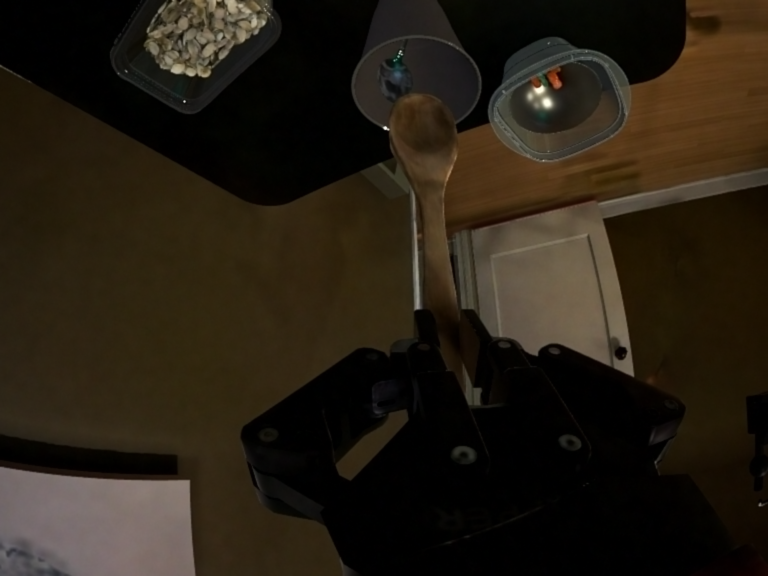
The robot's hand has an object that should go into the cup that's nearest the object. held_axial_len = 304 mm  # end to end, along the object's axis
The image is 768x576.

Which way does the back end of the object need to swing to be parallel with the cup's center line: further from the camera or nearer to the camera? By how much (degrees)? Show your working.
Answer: If it were straight, the object would be seen about 39° from end-on
It's seen about 37° from end-on
Its back end leans 39 - 37 = 2° nearer to the camera, so its leading end points further from the camera
So: 2° further

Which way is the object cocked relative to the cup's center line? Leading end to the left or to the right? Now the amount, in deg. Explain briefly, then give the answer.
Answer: Leading end at [418, 96]
50 mm back along its center line: [424, 140]
If it were straight, that would be at [423, 142]
The difference has a component of 1.1 px to the right
At about 1.5 px/mm, that's 1.1 / 1.5 = 0.7 mm
Its back end leans asin(0.7 / 50) = 1° that way, so its leading end points to the left
So: 1° left

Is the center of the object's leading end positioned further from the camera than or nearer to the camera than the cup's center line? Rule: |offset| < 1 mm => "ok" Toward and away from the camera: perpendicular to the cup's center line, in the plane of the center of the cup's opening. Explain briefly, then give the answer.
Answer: Leading end at [418, 96], cup at [417, 91]
Gap along the axis ≈ 1.2 mm
Pushed straight in, it lands at [418, 95]
Its miss has a component of 4.4 px further from the camera
Scale that way ≈ 0.99 px/mm
Offset = 4.4 / 0.99 = 4.4 mm
So: further
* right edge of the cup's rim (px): [479, 88]
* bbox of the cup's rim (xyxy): [354, 39, 479, 133]
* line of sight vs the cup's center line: 38°
